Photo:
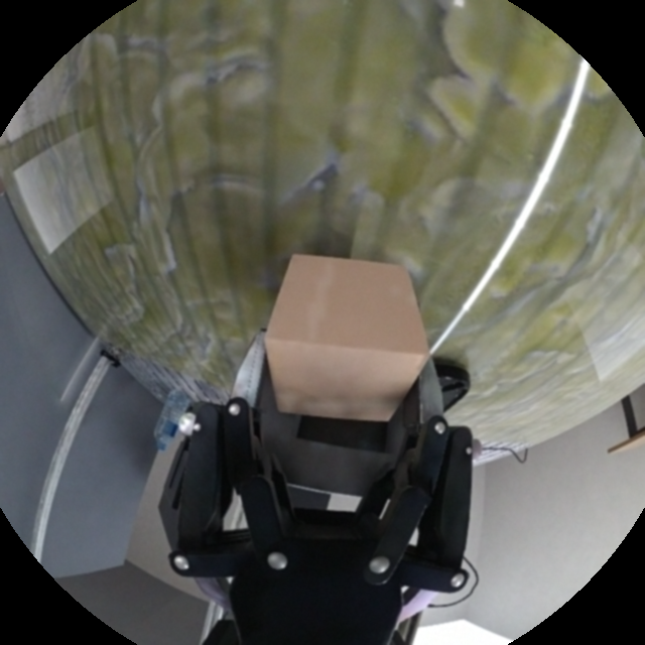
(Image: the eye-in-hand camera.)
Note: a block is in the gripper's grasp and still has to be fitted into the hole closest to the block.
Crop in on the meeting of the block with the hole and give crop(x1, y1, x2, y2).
crop(160, 240, 430, 510)
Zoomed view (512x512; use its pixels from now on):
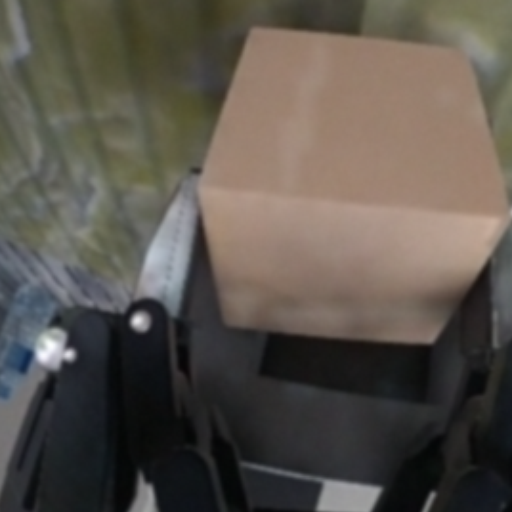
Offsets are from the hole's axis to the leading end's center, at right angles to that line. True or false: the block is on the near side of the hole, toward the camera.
False
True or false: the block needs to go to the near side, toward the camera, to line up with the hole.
True
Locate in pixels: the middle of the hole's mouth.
[367, 299]
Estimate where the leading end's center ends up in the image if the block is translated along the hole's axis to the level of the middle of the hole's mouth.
[333, 258]
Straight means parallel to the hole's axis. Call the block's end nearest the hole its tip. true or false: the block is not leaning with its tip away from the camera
true
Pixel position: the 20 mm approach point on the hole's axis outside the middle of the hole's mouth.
[379, 273]
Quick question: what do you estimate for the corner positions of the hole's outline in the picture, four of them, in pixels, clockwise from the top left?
[290, 201], [465, 233], [455, 407], [246, 372]
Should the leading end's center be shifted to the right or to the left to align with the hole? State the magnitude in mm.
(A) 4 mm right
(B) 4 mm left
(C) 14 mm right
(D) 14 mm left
C
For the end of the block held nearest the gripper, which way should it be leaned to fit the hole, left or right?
right
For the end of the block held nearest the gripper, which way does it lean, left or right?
left
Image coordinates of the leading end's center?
[334, 252]
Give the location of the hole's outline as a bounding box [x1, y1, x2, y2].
[246, 201, 465, 407]
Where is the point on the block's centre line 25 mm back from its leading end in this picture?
[343, 203]
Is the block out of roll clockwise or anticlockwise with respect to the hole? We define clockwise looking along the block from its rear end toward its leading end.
anticlockwise
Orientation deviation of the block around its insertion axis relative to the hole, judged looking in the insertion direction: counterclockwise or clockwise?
counterclockwise
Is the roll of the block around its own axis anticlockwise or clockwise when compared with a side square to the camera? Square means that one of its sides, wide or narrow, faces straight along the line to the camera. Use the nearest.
anticlockwise
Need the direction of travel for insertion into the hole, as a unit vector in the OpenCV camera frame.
[-0.05, 0.62, 0.78]
